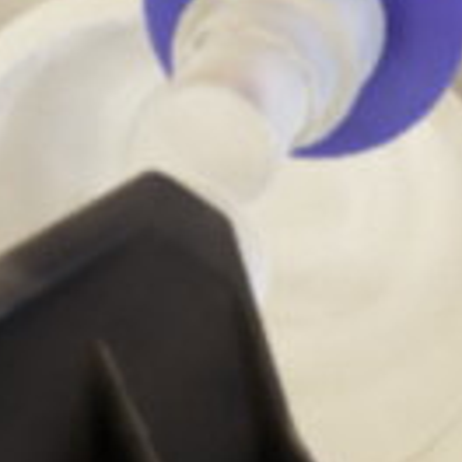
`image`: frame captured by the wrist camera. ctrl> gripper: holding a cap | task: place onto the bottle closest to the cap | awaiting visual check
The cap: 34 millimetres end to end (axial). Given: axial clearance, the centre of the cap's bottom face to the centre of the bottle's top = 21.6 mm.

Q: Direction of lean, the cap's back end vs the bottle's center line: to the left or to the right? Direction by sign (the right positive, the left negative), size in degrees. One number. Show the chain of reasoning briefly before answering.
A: Leading end at (172, 256)
10 mm back along its center line: (146, 302)
If it were straight, that would be at (145, 301)
The difference has a component of 0.4 px to the right
At about 9.09 px/mm, that's 0.4 / 9.09 = 0.0 mm
Its back end leans asin(0.0 / 10) = 0° that way
Final answer: 0

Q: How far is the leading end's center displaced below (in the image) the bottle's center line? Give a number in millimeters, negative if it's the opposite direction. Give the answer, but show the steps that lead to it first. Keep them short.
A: Leading end at (172, 256), bottle at (209, 151)
Gap along the axis ≈ 21.6 mm
Pushed straight on, it lands at (223, 173)
Its miss has a component of 20.8 px toward the bottom of the picture
Scale that way ≈ 7.2 px/mm
Offset = 20.8 / 7.2 = 2.9 mm
Final answer: +2.9

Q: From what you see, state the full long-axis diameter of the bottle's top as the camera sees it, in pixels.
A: 141

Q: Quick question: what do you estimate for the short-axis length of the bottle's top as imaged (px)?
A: 121

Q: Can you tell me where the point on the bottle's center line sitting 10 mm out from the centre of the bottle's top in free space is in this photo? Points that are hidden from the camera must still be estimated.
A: (186, 186)

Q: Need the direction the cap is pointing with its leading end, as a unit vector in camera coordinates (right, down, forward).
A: [0.31, -0.41, 0.86]
